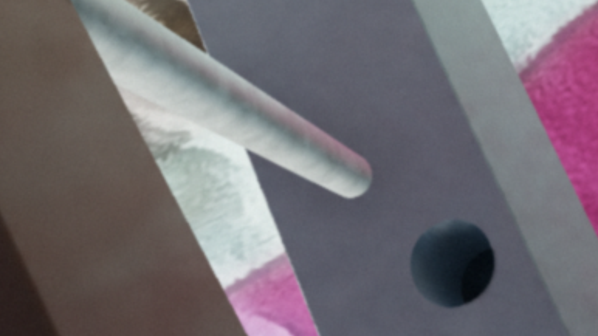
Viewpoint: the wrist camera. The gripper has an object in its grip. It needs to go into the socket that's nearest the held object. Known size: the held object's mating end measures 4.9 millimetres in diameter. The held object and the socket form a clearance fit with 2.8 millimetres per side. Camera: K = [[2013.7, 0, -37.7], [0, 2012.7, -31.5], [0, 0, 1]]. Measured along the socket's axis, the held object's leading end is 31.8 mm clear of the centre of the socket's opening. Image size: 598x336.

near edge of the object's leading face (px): x=372, y=187
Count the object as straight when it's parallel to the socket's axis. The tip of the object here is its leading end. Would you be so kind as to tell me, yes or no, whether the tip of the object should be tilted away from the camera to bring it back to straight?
No
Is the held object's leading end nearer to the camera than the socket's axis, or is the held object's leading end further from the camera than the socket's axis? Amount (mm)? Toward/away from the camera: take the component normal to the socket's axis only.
nearer, 0.7 mm
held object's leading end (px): x=353, y=177
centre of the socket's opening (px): x=451, y=263
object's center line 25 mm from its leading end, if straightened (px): x=241, y=120
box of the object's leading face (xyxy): [332, 156, 374, 199]
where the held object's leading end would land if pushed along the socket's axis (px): x=470, y=237
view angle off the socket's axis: 26°
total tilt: 10°
